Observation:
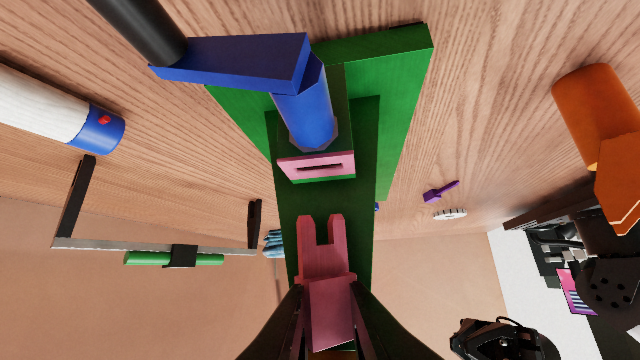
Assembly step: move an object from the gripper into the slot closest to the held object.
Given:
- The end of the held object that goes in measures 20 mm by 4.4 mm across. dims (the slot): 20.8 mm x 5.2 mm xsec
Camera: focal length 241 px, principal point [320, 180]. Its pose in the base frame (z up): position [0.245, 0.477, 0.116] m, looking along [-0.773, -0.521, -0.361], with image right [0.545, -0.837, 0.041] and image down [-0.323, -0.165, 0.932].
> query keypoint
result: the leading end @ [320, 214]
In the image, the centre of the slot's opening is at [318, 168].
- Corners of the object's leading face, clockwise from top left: [296, 215], [300, 215], [343, 213], [338, 214]
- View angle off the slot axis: 66°
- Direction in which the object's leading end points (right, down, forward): [-0.07, -0.98, 0.19]
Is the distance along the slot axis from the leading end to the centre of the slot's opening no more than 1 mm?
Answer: No
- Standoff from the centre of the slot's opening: 21.1 mm
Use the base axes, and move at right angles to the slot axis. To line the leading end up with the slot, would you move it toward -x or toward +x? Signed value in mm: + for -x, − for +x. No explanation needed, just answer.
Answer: 1.6
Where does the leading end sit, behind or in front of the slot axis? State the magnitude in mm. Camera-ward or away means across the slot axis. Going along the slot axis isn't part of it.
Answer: 1.7 mm in front
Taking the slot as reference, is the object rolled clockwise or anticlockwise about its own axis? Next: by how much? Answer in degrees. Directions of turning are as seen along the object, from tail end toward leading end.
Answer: 36° clockwise
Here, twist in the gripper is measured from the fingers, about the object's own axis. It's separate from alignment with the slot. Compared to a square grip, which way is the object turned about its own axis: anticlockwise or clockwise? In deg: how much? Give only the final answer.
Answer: 28° clockwise
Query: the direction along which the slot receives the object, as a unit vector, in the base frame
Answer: [0.00, 0.00, -1.00]
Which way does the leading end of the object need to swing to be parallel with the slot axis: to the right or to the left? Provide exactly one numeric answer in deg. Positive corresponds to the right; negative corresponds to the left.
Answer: 1
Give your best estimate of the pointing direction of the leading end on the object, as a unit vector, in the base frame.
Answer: [0.13, 0.12, -0.98]
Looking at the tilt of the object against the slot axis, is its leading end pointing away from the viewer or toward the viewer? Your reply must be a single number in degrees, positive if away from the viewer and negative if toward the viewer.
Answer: -10
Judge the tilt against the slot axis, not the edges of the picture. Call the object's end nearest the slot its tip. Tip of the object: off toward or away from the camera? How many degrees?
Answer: Toward, 10°
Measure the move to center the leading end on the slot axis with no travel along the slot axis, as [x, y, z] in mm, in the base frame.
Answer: [-1.6, -0.8, 0.0]
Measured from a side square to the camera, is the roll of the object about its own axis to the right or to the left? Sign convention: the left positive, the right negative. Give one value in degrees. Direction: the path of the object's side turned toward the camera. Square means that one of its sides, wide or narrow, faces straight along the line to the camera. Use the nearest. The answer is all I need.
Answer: -28
